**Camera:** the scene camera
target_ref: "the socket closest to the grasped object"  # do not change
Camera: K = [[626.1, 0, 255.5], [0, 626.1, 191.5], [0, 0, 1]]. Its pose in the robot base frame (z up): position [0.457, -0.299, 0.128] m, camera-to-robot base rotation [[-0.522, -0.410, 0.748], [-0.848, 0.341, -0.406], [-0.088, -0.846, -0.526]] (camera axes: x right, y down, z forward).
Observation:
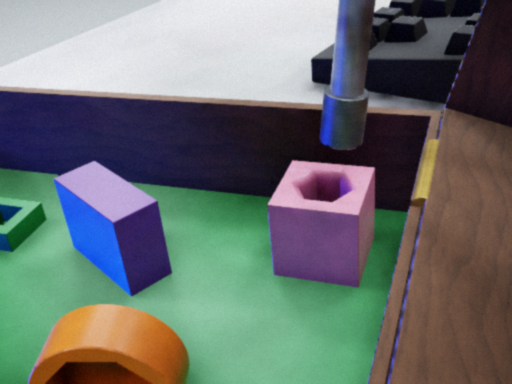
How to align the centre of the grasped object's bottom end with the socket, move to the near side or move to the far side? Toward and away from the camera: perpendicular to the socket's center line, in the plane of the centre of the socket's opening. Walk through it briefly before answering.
Leading end at (340, 140), socket at (322, 185)
Gap along the axis ≈ 18.3 mm
Pushed straight in, it lands at (342, 198)
Its miss has a component of 13.8 px to the near side
Scale that way ≈ 1.87 px/mm
Offset = 13.8 / 1.87 = 7.4 mm
So: far side

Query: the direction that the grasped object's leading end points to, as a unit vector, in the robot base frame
[0.06, 0.10, -0.99]

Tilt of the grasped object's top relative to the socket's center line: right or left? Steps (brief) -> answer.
Leading end at (340, 140)
30 mm back along its center line: (353, 28)
If it were straight, that would be at (338, 29)
The difference has a component of 15.0 px right
At about 4.22 px/mm, that's 15.0 / 4.22 = 3.6 mm
Its top leans asin(3.6 / 30) = 7° that way, so its leading end points left
So: right

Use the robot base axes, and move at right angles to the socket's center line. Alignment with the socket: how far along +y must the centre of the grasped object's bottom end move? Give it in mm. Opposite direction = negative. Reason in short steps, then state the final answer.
Move right ≈ -5.4 mm, along [-0.60, -0.80, 0.00]
Move to the far side ≈ 7.4 mm, along [0.80, -0.60, 0.00]
y: -5.4 × -0.8 + 7.4 × -0.6 = -0.1 mm
So: -0.1

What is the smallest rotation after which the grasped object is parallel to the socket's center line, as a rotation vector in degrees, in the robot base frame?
[-6, 3, 0]

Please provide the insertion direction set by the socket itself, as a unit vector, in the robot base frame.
[0.00, 0.00, -1.00]
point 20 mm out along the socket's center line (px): (320, 123)
